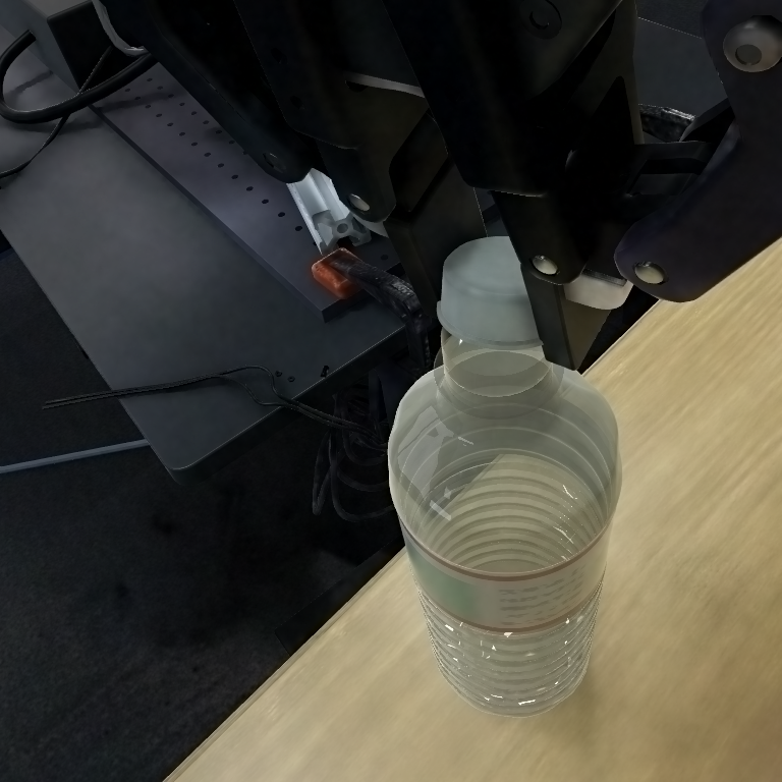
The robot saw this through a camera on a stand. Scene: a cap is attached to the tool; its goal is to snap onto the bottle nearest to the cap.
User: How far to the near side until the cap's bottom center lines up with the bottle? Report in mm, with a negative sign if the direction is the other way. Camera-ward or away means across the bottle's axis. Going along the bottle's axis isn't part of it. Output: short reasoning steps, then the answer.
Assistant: Bottom at (502, 312), bottle at (497, 354)
Gap along the axis ≈ 11.0 mm
Pushed straight on, it lands at (503, 345)
Its miss has a component of 8.7 px to the far side
Scale that way ≈ 3.18 px/mm
Offset = 8.7 / 3.18 = 2.7 mm
Answer: 2.7

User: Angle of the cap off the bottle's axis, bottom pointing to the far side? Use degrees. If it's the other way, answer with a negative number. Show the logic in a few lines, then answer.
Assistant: If it were straight, the cap would be seen about 45° from end-on
It's seen about 57° from end-on
Its back end leans 57 - 45 = 12° to the far side, so its bottom points to the near side
Answer: -12

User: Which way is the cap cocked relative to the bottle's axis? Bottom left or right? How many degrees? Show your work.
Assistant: Bottom at (502, 312)
10 mm back along its center line: (505, 273)
If it were straight, that would be at (501, 279)
The difference has a component of 5.0 px right
At about 4.73 px/mm, that's 5.0 / 4.73 = 1.1 mm
Its back end leans asin(1.1 / 10) = 6° that way, so its bottom points left
Answer: left, 6 deg
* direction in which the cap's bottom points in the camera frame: [0.02, 0.78, 0.63]
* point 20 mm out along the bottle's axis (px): (494, 291)
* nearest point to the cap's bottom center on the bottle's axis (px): (495, 321)
